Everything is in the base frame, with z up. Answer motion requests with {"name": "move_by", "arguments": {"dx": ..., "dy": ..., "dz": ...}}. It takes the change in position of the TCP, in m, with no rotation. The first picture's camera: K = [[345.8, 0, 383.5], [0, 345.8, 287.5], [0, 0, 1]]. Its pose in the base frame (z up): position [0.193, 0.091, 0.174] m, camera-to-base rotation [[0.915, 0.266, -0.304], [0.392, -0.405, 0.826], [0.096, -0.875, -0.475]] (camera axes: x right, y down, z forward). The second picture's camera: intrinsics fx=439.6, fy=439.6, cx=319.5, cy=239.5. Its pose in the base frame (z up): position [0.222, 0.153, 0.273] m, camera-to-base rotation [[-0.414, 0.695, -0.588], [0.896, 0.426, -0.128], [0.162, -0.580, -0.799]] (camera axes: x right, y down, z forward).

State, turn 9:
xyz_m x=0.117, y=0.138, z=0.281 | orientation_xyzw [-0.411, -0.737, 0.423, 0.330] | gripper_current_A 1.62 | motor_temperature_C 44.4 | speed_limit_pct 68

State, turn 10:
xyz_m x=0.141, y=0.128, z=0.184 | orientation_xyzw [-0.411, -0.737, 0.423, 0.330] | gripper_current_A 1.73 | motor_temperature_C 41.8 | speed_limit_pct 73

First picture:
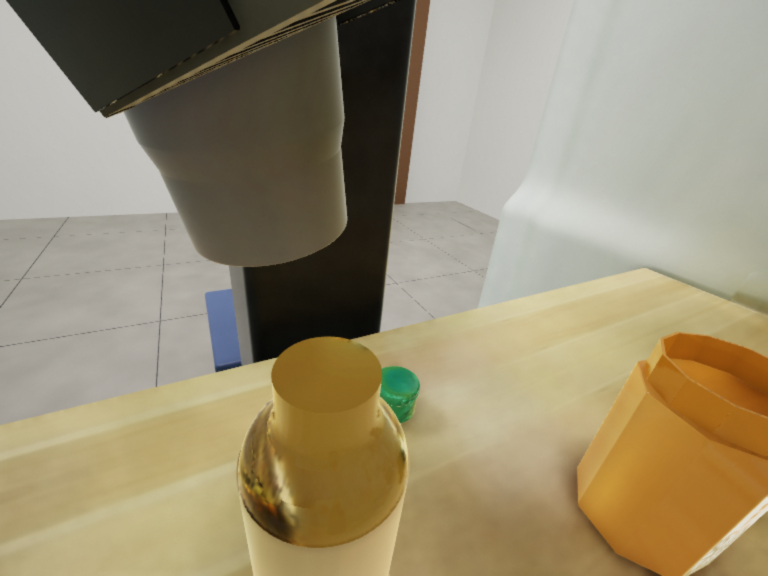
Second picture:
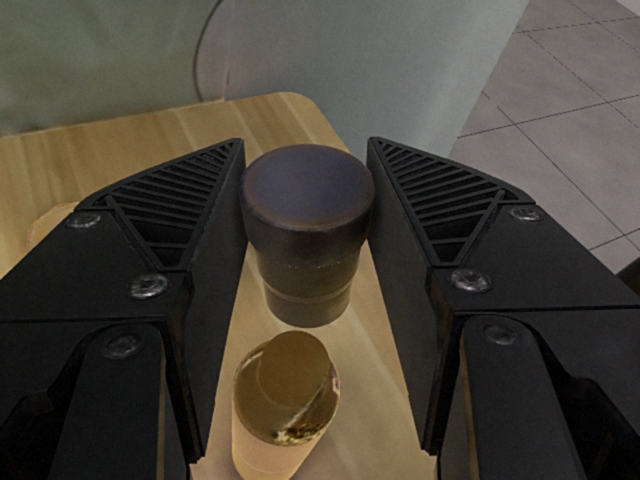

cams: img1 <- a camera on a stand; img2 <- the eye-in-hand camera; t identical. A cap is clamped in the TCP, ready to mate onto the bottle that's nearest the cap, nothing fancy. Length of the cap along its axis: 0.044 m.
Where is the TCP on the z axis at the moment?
0.184
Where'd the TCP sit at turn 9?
x=0.117, y=0.138, z=0.281
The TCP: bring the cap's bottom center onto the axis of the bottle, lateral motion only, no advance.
{"name": "move_by", "arguments": {"dx": 0.009, "dy": 0.005, "dz": 0.000}}
